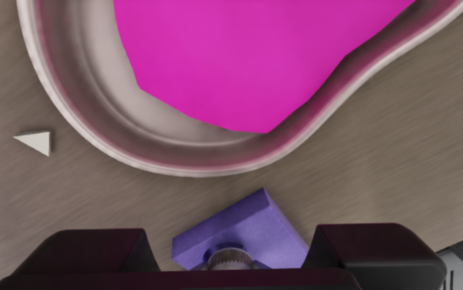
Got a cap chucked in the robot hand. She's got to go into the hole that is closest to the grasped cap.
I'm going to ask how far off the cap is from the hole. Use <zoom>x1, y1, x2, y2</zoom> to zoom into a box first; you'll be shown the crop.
<zoom>180, 190, 280, 290</zoom>
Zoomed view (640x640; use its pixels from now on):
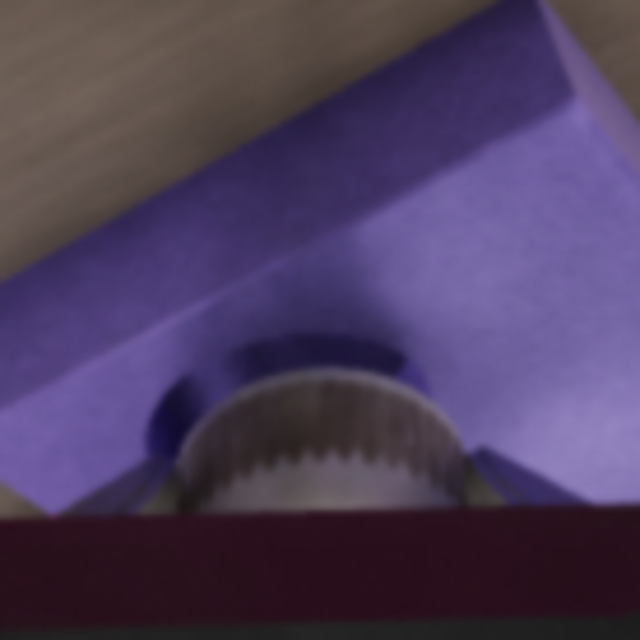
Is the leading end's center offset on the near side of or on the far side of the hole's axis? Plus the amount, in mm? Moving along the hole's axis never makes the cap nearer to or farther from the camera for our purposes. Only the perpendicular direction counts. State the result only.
far side, 0.2 mm
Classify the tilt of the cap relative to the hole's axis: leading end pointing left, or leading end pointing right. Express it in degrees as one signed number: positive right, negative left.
6
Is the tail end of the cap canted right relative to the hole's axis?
no
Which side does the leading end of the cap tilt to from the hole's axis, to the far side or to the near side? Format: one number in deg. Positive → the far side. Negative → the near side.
10
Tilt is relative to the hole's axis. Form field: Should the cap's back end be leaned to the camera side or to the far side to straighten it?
The back end should be leaned 10° to the far side.
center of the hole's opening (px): (290, 426)
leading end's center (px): (322, 476)
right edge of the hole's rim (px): (432, 399)
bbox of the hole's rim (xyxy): [145, 333, 432, 511]
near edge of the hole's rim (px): (276, 337)
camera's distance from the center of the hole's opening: 17.3 cm
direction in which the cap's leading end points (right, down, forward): [-0.04, -0.38, 0.93]
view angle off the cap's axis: 50 degrees
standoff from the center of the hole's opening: 5.9 mm
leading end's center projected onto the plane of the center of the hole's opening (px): (313, 423)
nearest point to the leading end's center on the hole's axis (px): (297, 479)
